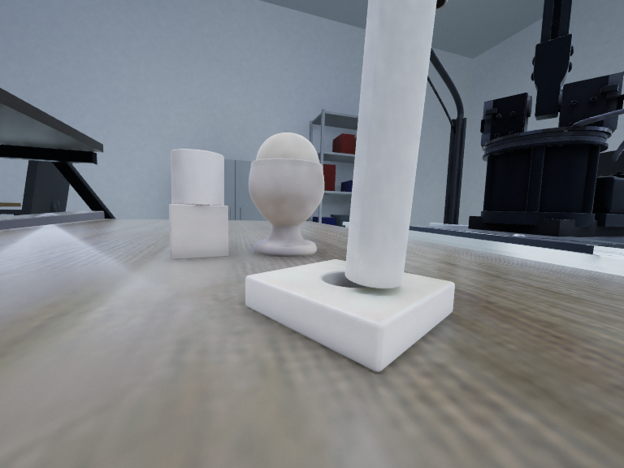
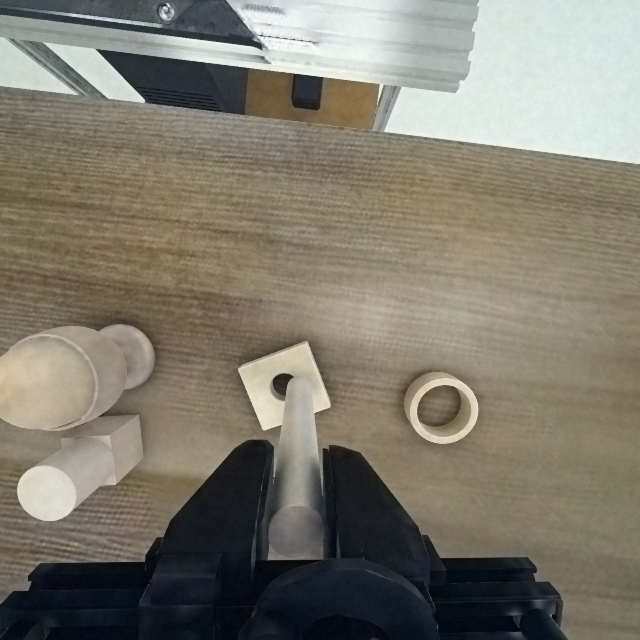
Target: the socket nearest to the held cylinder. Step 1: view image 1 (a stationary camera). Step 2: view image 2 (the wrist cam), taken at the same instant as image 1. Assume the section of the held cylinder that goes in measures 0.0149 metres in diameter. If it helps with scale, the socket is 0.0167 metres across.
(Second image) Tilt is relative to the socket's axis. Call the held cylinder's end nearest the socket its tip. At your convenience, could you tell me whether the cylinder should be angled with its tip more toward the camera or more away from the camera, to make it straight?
Toward

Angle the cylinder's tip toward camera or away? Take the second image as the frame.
toward

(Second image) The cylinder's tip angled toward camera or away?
away

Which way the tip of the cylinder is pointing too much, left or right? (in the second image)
It points too much to the left.

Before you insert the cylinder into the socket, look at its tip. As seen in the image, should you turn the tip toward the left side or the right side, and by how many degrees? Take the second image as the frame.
The right side, 4 degrees

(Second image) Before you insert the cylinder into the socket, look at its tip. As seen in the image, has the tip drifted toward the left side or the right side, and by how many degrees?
The left side, 4 degrees

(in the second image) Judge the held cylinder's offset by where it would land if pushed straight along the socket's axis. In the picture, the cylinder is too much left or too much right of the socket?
Too much right

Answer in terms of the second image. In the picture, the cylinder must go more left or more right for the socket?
More left

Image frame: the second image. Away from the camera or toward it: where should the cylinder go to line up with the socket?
Away from it
